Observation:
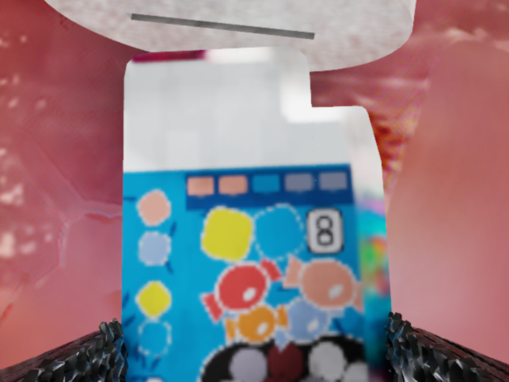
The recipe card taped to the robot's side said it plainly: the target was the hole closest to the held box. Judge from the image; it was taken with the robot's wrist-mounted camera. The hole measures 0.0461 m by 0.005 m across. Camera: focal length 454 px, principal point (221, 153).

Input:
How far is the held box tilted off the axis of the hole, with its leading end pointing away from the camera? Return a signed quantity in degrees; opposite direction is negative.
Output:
+6
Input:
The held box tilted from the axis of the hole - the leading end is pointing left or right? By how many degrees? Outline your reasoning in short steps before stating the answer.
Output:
Leading end at (214, 51)
50 mm back along its center line: (219, 262)
If it were straight, that would be at (184, 257)
The difference has a component of 35.0 px right
At about 4.3 px/mm, that's 35.0 / 4.3 = 8.1 mm
Its rear end leans asin(8.1 / 50) = 9° that way, so its leading end points left
=> left, 9°
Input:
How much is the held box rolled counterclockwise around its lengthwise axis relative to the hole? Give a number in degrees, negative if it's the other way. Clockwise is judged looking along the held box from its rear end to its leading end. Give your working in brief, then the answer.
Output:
Across its leading end, its midline runs from (133, 55) to (298, 46)
Matched to the hole, that would run from (133, 55) to (298, 45)
So it's rolled about 1° clockwise
=> -1
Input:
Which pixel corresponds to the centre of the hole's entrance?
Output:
(219, 26)
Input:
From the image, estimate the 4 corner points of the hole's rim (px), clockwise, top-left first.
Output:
(124, 12), (315, 33), (313, 39), (131, 19)
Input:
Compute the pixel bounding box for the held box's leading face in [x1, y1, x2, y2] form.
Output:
[131, 44, 298, 57]
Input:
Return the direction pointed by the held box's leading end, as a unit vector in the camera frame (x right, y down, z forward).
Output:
[-0.02, -0.99, 0.13]
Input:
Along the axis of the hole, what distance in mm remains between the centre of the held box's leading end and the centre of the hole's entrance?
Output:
6.3 mm
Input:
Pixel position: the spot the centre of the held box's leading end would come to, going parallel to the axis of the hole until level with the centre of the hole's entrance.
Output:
(218, 25)
